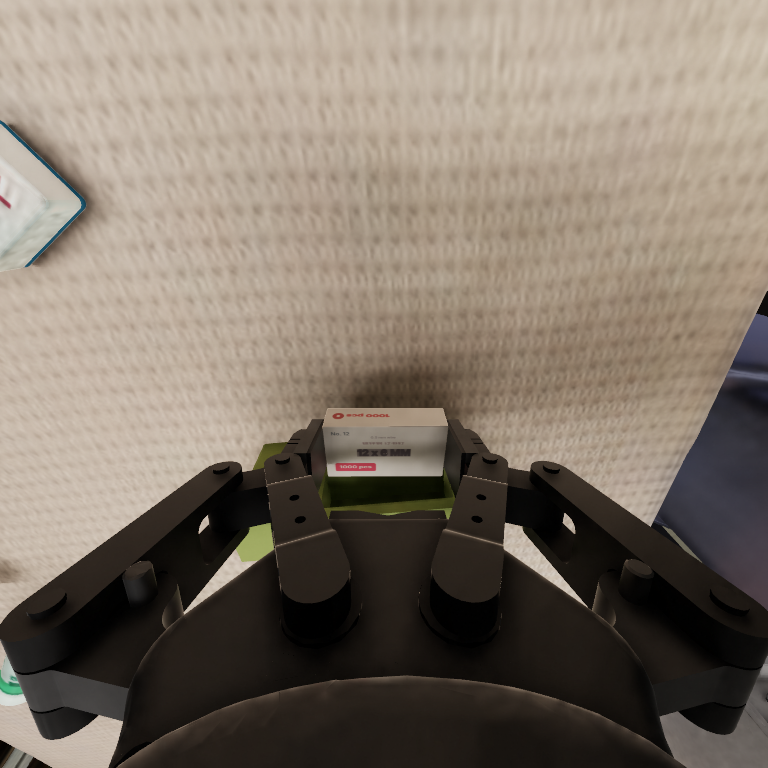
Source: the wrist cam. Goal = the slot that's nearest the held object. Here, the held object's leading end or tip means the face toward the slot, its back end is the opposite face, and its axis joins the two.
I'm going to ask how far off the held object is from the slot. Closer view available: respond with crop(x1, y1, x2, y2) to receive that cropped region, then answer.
crop(290, 340, 510, 560)
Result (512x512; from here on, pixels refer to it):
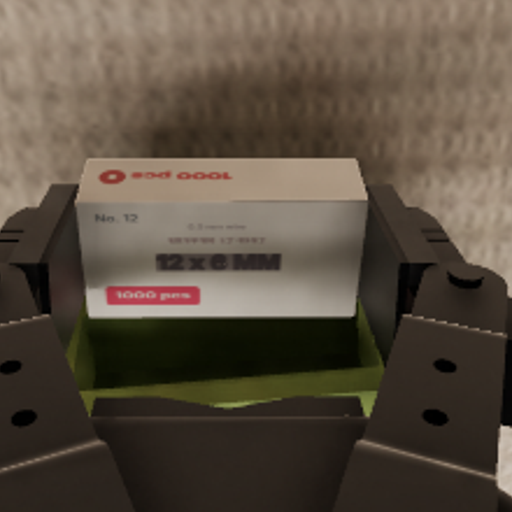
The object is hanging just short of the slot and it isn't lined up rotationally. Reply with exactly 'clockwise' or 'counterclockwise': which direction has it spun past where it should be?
clockwise
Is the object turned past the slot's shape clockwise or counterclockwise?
clockwise
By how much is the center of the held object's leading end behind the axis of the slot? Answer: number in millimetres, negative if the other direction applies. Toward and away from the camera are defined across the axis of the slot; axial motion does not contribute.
10
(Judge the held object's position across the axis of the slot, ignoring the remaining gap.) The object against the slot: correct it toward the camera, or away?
toward the camera
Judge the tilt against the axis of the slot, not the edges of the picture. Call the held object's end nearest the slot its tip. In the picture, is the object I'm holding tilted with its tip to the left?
Yes
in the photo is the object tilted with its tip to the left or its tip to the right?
left
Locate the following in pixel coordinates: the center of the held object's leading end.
(221, 292)
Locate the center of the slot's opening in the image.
(223, 339)
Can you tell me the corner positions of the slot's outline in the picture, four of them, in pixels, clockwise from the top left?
(82, 315), (359, 292), (381, 366), (69, 392)
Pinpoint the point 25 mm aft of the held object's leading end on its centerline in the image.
(221, 198)
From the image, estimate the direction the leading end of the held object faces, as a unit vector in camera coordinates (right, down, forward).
[0.00, 0.87, 0.49]
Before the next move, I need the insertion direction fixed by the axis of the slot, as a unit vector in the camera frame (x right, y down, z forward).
[0.07, 0.88, 0.48]
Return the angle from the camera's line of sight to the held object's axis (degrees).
47 deg
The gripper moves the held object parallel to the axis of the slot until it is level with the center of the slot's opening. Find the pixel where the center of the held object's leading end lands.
(222, 303)
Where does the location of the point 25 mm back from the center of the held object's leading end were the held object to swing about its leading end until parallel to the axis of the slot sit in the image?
(212, 198)
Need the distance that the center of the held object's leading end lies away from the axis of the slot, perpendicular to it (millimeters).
10 mm
